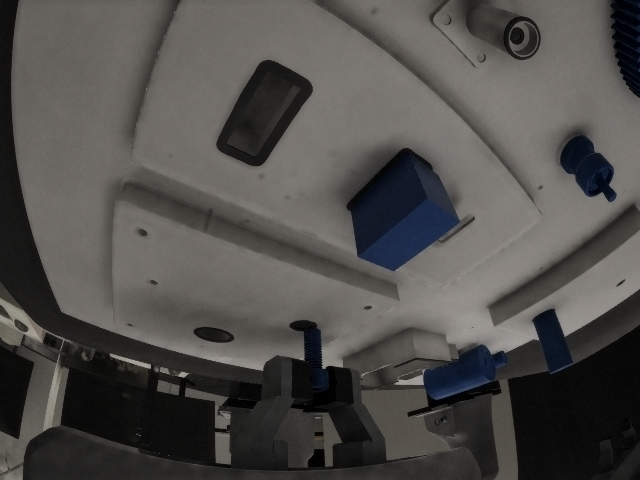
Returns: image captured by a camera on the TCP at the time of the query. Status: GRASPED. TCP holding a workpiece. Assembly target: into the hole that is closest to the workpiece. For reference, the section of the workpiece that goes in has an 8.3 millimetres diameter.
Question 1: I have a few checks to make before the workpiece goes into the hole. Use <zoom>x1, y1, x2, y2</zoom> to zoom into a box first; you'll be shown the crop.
<zoom>270, 290, 370, 390</zoom>
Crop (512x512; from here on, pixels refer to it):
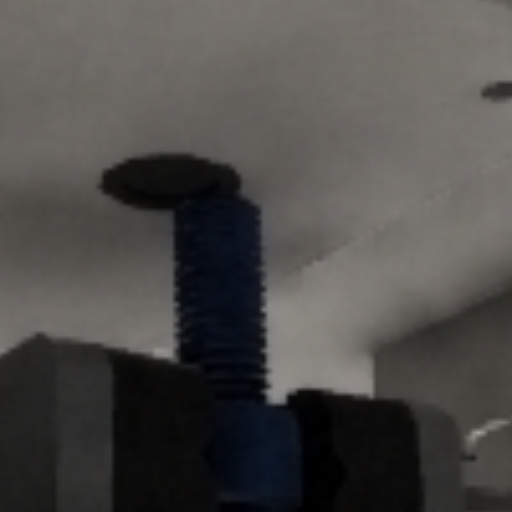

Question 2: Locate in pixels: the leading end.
(216, 208)

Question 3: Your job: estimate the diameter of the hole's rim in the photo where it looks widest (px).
98

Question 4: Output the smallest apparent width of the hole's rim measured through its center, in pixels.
38

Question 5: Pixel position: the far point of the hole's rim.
(171, 203)

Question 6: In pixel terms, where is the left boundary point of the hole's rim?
(121, 185)

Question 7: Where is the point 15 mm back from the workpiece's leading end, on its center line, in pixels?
(220, 360)

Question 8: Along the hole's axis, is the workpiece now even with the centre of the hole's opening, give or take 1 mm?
yes

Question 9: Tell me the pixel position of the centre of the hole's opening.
(170, 184)

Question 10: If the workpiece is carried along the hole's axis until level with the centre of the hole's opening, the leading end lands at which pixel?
(216, 201)

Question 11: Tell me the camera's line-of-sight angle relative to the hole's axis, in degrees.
67

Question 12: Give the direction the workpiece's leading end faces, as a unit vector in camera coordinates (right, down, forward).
[-0.04, -0.75, 0.66]

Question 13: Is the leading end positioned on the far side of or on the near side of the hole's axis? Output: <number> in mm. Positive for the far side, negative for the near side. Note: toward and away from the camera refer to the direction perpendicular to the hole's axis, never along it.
4

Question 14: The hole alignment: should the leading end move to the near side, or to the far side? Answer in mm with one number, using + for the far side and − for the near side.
-4

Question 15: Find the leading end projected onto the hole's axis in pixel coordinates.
(171, 191)
